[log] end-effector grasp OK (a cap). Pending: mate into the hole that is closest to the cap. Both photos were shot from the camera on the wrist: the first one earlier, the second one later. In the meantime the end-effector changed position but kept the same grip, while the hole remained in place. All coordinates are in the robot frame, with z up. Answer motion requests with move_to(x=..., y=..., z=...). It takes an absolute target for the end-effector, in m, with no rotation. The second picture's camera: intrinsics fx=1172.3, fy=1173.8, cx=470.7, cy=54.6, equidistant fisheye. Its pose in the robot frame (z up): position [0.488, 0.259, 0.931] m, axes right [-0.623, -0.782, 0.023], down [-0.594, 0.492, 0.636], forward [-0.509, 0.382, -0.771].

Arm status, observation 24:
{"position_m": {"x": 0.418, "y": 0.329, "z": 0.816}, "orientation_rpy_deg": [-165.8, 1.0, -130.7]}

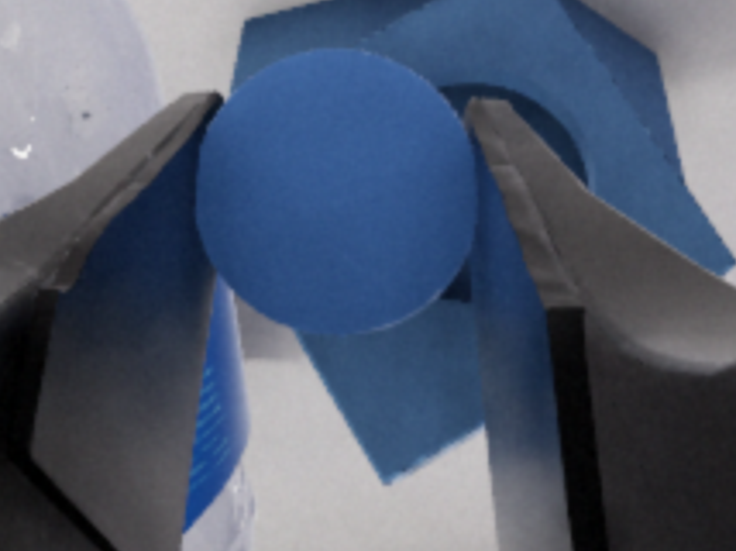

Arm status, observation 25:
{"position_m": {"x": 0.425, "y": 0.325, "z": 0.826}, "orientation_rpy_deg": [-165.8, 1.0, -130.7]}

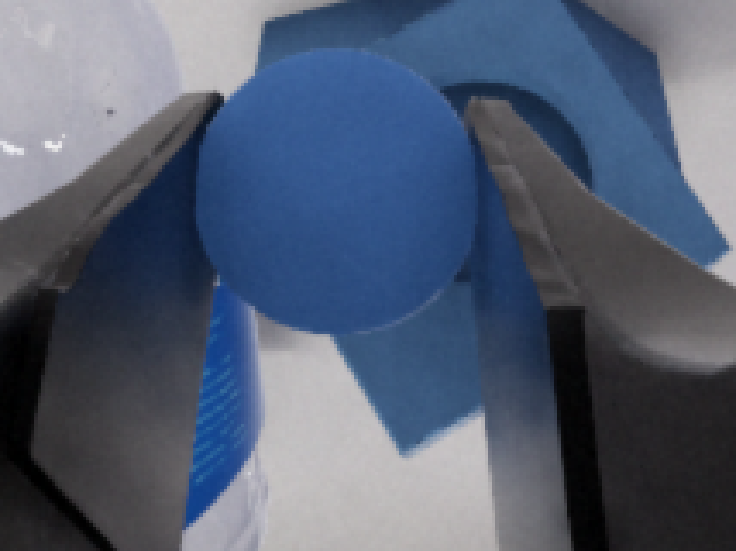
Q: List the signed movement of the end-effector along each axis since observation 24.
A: {"x": 0.007, "y": -0.004, "z": 0.010}

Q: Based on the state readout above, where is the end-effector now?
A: {"x": 0.425, "y": 0.325, "z": 0.826}
